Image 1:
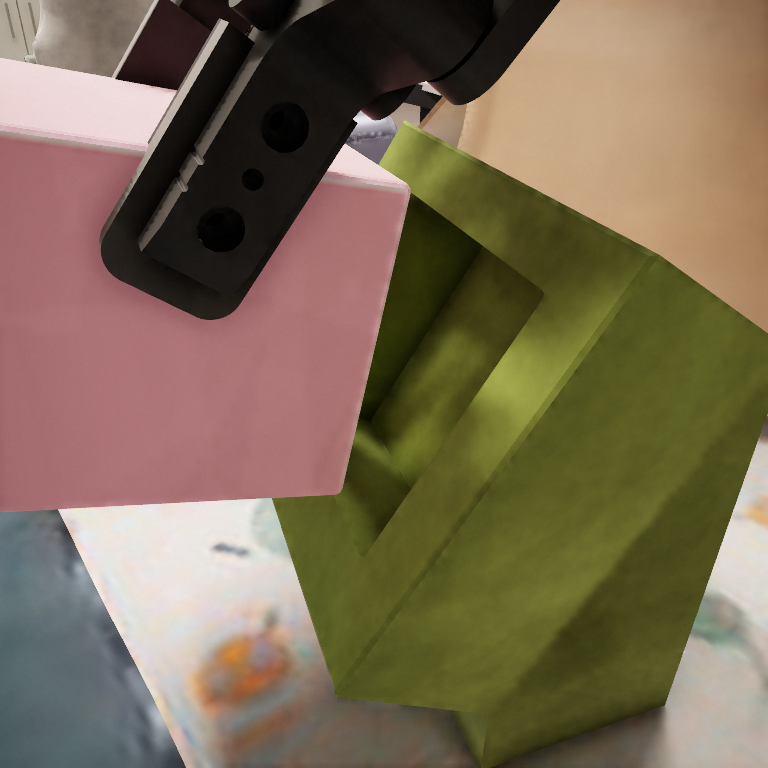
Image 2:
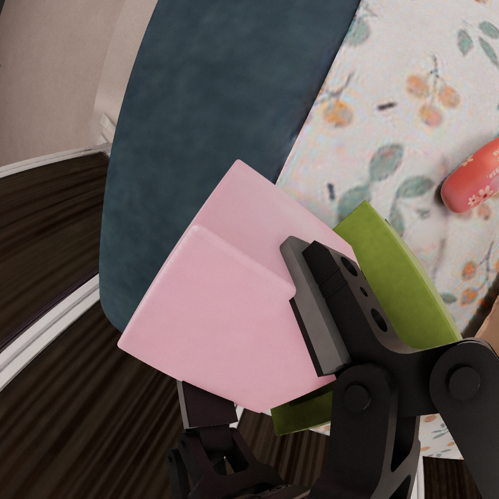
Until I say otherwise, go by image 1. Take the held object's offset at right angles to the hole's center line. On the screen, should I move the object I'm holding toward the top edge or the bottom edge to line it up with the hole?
bottom
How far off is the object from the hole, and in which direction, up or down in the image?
6.8 mm up
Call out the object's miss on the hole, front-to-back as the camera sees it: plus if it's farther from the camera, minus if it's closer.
+4.4 mm
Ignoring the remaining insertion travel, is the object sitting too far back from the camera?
Yes.
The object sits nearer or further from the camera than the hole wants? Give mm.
Further, 4.4 mm.
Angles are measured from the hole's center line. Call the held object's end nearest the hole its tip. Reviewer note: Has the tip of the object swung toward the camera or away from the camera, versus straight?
The tip has swung 2° toward the camera.
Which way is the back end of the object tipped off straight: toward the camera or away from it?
The back end is tipped away from the camera.
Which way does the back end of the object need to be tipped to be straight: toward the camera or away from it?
The back end needs to be tipped toward the camera.
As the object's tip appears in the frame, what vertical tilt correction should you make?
Tip tilted down
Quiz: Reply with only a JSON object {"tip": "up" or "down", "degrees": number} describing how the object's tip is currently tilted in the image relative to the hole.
{"tip": "up", "degrees": 20}
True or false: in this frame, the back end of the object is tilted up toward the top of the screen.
False
